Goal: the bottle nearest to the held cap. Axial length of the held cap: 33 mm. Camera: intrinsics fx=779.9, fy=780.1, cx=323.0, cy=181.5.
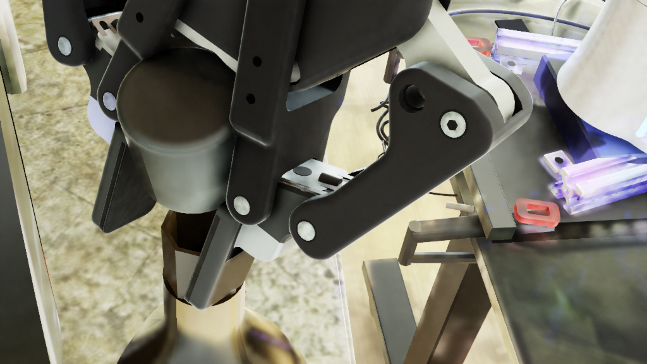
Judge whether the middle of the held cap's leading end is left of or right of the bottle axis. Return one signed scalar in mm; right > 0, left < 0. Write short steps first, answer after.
Leading end at (197, 165), bottle at (203, 224)
Gap along the axis ≈ 29.9 mm
Pushed straight on, it lands at (198, 232)
Its miss has a component of 5.9 px left
Scale that way ≈ 3.34 px/mm
Offset = 5.9 / 3.34 = 1.8 mm
Answer: -1.8

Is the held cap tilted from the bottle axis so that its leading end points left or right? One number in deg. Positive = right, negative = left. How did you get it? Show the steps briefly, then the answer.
Leading end at (197, 165)
30 mm back along its center line: (182, 101)
If it were straight, that would be at (195, 82)
The difference has a component of 13.1 px left
At about 4.19 px/mm, that's 13.1 / 4.19 = 3.1 mm
Its tail end leans asin(3.1 / 30) = 6° that way, so its leading end points right
Answer: 6

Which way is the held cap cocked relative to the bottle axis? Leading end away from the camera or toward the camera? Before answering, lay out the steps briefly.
If it were straight, the held cap would be seen about 43° from end-on
It's seen about 31° from end-on
Its tail end leans 43 - 31 = 12° toward the camera, so its leading end points away from the camera
Answer: away

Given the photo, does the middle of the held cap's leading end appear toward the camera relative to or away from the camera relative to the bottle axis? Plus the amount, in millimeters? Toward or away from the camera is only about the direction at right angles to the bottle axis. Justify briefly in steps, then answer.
Leading end at (197, 165), bottle at (203, 224)
Gap along the axis ≈ 29.9 mm
Pushed straight on, it lands at (198, 232)
Its miss has a component of 8.4 px toward the camera
Scale that way ≈ 2.6 px/mm
Offset = 8.4 / 2.6 = 3.2 mm
Answer: toward, 3.2 mm

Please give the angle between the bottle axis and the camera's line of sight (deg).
38°

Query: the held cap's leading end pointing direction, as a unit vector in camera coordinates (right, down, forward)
[-0.03, 0.49, 0.87]

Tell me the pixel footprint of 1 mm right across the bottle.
3.3

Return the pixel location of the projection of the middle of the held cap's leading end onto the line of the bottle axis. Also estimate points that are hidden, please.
(203, 157)

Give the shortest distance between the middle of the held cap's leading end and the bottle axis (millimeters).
3.7 mm
